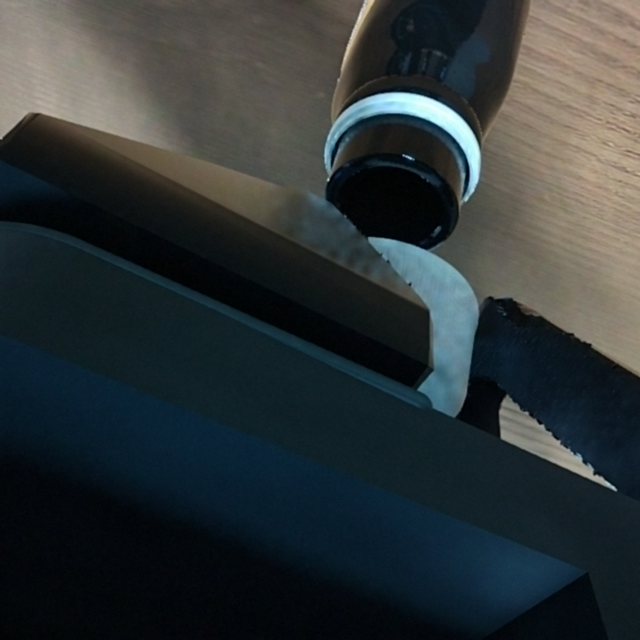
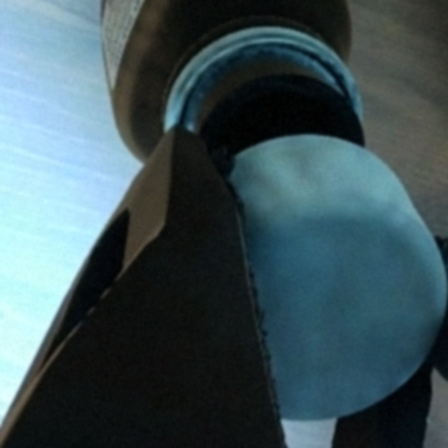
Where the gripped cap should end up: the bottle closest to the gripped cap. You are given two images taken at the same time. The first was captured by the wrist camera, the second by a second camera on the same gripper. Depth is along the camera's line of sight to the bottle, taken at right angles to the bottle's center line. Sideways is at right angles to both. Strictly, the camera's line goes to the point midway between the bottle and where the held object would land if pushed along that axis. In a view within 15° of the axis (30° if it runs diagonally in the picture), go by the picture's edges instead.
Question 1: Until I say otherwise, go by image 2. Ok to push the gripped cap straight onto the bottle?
Not yet. Shift the gripped cap 3 mm to the right. Then push it straight on.
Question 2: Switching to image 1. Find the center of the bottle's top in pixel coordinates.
(389, 210)
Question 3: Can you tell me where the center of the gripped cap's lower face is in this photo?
(381, 305)
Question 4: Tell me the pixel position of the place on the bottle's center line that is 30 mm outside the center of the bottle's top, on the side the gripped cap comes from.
(358, 344)
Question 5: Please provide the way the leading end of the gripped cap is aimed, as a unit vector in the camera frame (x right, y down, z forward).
[0.23, -0.77, 0.60]
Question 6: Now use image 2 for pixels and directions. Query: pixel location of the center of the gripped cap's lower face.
(296, 247)
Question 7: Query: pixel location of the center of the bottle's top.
(280, 158)
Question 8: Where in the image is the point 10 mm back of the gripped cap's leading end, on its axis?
(314, 288)
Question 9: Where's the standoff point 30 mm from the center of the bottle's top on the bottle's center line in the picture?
(328, 261)
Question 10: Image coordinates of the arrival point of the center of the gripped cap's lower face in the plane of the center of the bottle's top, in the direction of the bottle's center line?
(263, 169)
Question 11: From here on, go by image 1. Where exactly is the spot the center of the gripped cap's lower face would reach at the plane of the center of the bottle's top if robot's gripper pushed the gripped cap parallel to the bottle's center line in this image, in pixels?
(403, 205)
